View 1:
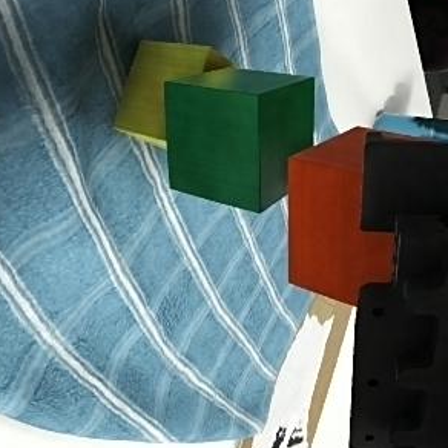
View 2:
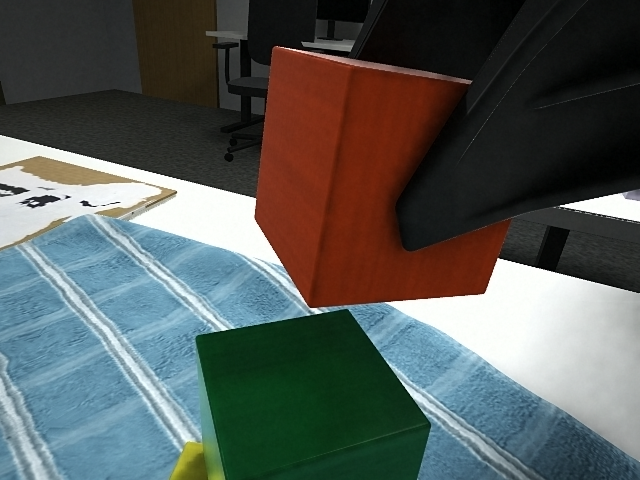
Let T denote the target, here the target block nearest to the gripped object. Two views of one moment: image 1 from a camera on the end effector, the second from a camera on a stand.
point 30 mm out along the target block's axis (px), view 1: [354, 151]
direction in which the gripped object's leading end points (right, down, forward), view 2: [-0.16, 0.90, 0.40]
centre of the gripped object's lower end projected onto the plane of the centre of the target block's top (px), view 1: [265, 188]
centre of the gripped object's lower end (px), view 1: [323, 200]
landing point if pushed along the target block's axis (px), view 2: [350, 327]
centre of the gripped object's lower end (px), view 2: [359, 254]

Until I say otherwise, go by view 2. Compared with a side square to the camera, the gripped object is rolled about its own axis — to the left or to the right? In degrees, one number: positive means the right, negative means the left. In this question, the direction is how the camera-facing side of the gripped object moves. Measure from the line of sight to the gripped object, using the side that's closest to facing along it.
32
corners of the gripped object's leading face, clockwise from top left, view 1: [286, 156], [356, 125], [351, 232], [287, 283]

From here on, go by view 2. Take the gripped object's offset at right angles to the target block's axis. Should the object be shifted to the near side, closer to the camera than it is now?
Yes

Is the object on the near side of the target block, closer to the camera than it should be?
No
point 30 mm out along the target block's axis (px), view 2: [309, 280]
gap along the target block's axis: 26.0 mm
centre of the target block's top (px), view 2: [302, 374]
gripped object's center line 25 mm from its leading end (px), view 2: [378, 169]
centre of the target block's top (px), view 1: [289, 141]
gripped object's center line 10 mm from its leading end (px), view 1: [346, 206]

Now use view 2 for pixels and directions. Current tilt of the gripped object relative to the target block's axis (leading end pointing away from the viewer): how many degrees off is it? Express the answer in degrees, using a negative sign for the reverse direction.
-4

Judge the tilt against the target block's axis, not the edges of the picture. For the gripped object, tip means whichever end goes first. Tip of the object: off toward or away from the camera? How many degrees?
Toward, 4°

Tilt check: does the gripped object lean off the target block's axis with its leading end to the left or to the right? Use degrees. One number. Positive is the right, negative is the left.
-5
